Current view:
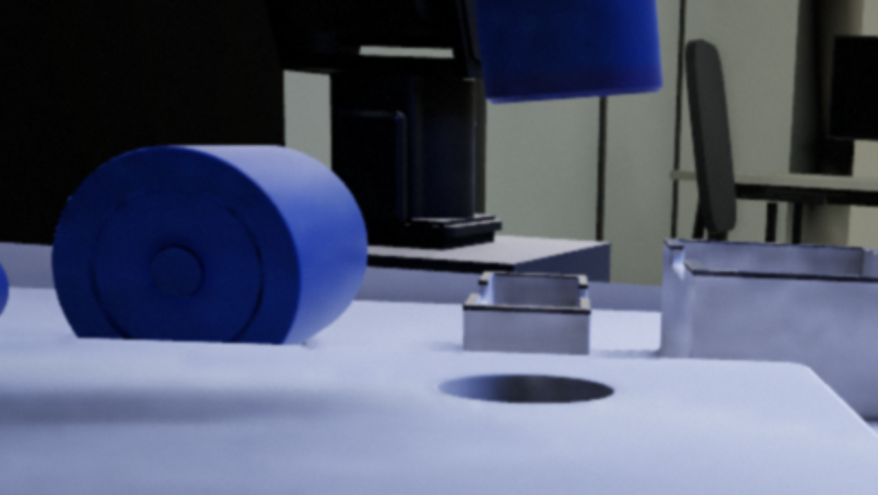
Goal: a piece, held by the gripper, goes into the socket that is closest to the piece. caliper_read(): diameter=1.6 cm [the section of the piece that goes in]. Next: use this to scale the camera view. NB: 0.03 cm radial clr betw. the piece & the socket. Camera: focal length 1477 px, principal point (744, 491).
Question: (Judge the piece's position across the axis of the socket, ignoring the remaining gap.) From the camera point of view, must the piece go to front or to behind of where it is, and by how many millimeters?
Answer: To behind, 4 mm
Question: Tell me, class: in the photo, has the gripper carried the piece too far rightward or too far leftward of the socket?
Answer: It has carried it too far rightward.
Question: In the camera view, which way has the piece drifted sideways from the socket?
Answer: To the right
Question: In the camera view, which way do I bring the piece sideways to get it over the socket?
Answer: To the left
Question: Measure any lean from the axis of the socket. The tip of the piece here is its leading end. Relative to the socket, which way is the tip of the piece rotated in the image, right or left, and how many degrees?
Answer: Right, 7 degrees
